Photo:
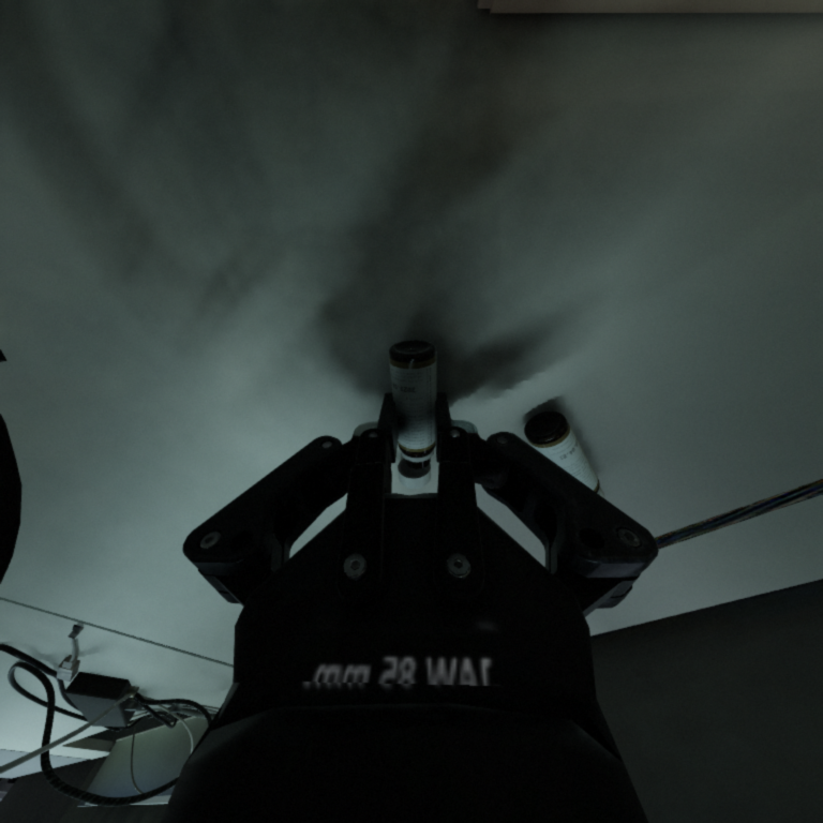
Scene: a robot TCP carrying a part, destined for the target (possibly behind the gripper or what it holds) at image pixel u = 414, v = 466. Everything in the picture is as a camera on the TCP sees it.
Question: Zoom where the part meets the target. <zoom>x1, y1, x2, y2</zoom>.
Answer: <zoom>360, 360, 500, 500</zoom>
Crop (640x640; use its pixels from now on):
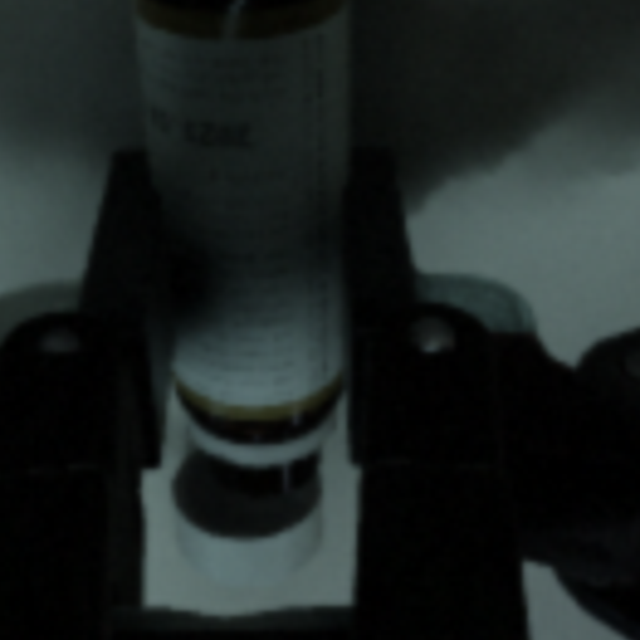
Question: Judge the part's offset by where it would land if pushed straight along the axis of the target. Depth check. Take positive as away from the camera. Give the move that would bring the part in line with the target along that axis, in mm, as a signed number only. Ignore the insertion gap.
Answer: -2
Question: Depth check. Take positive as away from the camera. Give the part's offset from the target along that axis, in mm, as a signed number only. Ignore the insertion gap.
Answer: +2
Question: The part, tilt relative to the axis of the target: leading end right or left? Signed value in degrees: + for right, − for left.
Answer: 0
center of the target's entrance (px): (246, 484)
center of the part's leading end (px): (263, 456)
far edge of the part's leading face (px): (261, 417)
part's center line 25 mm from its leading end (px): (256, 317)
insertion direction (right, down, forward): [0.05, 0.84, 0.53]
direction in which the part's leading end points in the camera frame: [0.05, 0.83, 0.55]
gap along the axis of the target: 3 mm
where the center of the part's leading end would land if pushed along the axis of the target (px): (264, 474)
